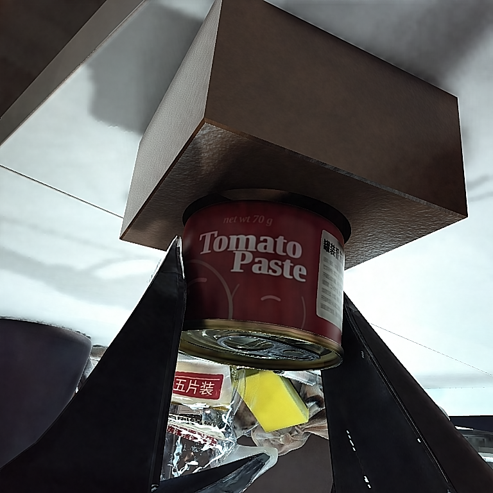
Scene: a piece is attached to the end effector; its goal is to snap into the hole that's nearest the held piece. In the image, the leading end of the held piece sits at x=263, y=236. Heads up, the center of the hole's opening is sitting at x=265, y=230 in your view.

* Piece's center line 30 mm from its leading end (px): x=254, y=325
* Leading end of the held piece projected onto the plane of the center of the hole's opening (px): x=264, y=225
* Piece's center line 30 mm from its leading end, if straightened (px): x=255, y=326
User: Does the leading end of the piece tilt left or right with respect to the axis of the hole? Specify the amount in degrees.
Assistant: Right, 1°
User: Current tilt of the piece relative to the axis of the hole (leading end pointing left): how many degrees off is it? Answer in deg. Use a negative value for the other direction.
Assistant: -1
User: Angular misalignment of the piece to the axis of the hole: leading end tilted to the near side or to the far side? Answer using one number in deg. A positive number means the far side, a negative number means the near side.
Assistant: +1
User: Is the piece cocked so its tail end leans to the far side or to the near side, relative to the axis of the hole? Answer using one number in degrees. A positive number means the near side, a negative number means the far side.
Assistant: +1
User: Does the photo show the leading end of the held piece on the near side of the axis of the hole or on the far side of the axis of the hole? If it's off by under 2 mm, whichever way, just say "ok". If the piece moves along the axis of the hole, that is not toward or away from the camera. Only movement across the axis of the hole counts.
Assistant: Near side
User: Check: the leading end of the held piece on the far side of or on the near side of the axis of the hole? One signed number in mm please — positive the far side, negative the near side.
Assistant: -3.5
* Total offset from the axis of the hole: 3.5 mm
